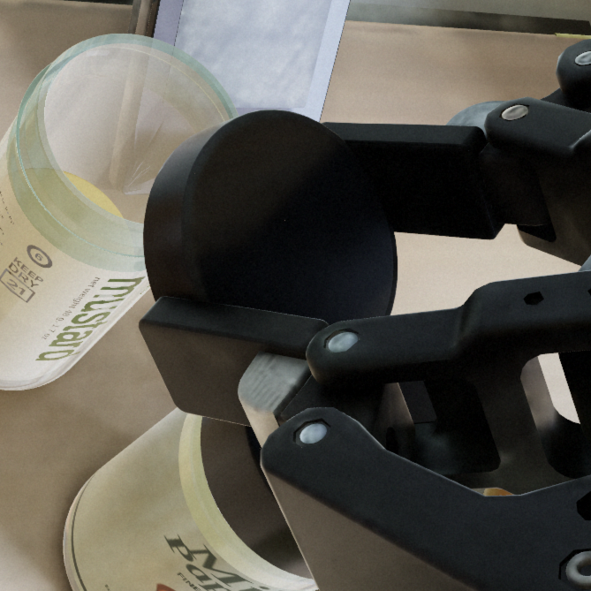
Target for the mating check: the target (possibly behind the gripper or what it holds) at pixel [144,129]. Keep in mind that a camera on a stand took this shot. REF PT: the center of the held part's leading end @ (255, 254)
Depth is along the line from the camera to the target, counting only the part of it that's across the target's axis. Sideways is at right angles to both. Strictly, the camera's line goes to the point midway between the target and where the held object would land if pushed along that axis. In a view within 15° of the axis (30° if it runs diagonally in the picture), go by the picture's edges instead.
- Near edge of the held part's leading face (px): (179, 345)
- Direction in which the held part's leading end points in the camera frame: [-0.58, 0.25, 0.78]
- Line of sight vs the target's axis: 35 degrees
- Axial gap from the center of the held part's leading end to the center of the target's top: 13.9 mm
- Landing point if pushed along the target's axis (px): (225, 282)
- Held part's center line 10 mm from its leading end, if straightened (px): (278, 233)
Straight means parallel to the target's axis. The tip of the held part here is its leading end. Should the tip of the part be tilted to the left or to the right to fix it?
The tip should be tilted to the right.
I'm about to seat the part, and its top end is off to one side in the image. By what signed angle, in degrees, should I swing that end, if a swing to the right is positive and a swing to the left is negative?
-16°
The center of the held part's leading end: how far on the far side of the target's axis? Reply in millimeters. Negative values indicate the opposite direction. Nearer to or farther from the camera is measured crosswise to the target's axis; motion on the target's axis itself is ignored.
-13.7
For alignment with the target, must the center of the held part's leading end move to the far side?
Yes
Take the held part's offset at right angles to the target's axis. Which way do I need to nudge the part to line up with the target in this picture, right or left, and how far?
Left, 32.4 mm
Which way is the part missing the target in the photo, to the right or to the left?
It's missing it to the right.
